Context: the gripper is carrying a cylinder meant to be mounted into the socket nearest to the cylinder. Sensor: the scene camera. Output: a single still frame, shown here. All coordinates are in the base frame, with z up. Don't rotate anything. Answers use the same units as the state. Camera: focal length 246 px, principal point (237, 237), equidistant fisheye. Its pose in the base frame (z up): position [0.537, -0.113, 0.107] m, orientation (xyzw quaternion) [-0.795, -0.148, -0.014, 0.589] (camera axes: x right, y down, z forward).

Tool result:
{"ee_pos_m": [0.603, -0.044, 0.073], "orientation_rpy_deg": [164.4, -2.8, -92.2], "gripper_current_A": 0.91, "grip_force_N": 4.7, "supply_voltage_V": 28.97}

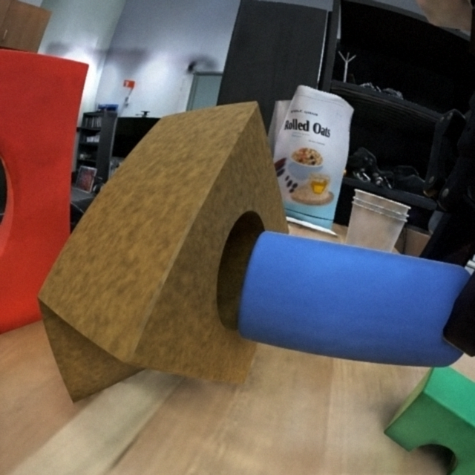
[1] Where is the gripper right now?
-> [0.603, -0.044, 0.073]
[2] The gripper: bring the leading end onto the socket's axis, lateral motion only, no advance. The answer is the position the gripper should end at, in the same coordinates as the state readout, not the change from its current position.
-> [0.603, -0.042, 0.076]
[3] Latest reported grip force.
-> 4.7 N
